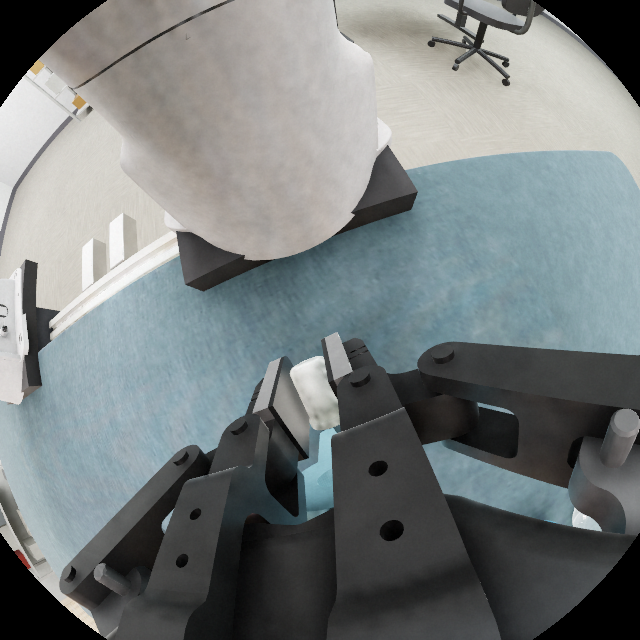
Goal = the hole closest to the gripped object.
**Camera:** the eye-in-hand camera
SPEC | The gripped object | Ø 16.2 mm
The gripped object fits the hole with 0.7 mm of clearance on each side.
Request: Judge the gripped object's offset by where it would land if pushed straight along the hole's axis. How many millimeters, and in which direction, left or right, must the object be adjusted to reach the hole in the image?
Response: 7.4 mm, left
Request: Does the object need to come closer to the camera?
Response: No.
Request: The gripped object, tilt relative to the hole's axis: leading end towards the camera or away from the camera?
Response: away
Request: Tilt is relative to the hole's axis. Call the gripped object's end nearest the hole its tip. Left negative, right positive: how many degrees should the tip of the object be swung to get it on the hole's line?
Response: -2°
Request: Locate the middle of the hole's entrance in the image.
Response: [337, 474]
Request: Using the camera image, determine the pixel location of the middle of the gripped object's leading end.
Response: [332, 418]
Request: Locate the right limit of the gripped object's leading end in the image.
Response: [351, 408]
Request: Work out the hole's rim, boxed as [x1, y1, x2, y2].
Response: [316, 462, 358, 486]
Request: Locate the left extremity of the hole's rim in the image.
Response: [316, 483]
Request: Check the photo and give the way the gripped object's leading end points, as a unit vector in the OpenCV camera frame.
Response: [0.41, 0.91, 0.04]
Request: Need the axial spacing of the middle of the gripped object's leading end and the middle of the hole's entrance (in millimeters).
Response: 23.5 mm
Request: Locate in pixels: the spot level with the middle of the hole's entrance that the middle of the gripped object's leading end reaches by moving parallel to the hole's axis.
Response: [356, 470]
